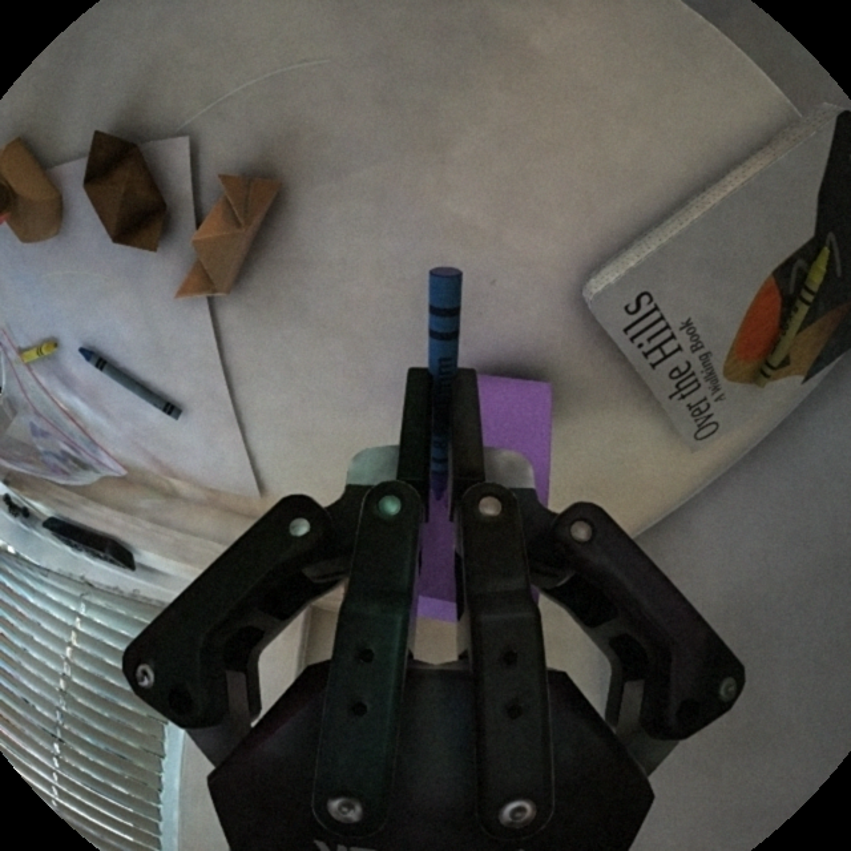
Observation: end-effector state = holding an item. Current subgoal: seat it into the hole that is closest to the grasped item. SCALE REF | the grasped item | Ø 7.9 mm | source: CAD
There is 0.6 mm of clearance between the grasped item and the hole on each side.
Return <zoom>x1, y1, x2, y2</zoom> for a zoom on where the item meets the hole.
<zoom>360, 440, 500, 580</zoom>
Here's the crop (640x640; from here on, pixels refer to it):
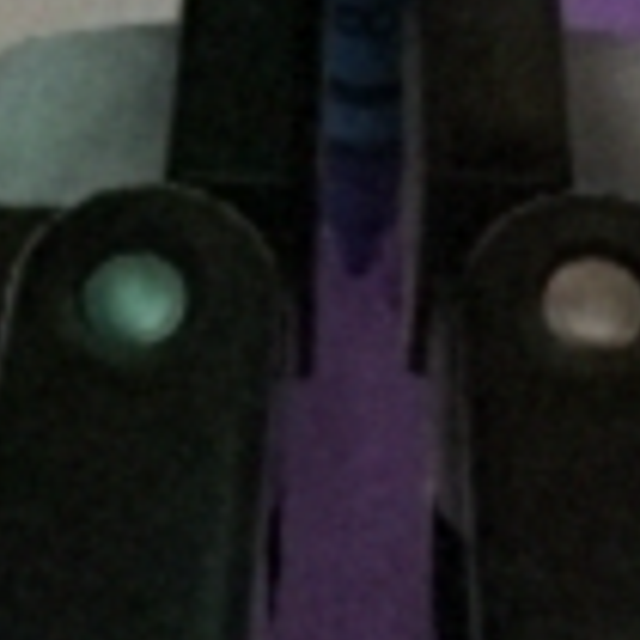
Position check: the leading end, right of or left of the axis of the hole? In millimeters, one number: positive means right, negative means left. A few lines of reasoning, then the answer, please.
Leading end at (356,269), hole at (430,276)
Gap along the axis ≈ 2.6 mm
Pushed straight in, it lands at (357,283)
Its miss has a component of 73.1 px left
Scale that way ≈ 11.84 px/mm
Offset = 73.1 / 11.84 = 6.2 mm
Answer: -6.2
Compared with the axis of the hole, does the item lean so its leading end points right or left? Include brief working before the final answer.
Leading end at (356,269)
20 mm back along its center line: (362,108)
If it were straight, that would be at (341,137)
The difference has a component of 23.3 px right
At about 13.52 px/mm, that's 23.3 / 13.52 = 1.7 mm
Its tail end leans asin(1.7 / 20) = 5° that way, so its leading end points left
Answer: Left
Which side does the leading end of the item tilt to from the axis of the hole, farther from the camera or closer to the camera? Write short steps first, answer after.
Leading end at (356,269)
20 mm back along its center line: (362,108)
If it were straight, that would be at (341,137)
The difference has a component of 29.5 px farther from the camera
At about 11.18 px/mm, that's 29.5 / 11.18 = 2.6 mm
Its tail end leans asin(2.6 / 20) = 7° that way, so its leading end points closer to the camera
Answer: Closer
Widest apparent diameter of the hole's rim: 107 px
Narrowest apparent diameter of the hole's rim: 93 px
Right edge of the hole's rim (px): (484,271)
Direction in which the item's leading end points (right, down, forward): [0.00, 0.75, 0.67]
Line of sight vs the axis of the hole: 29°
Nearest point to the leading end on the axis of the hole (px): (430,261)
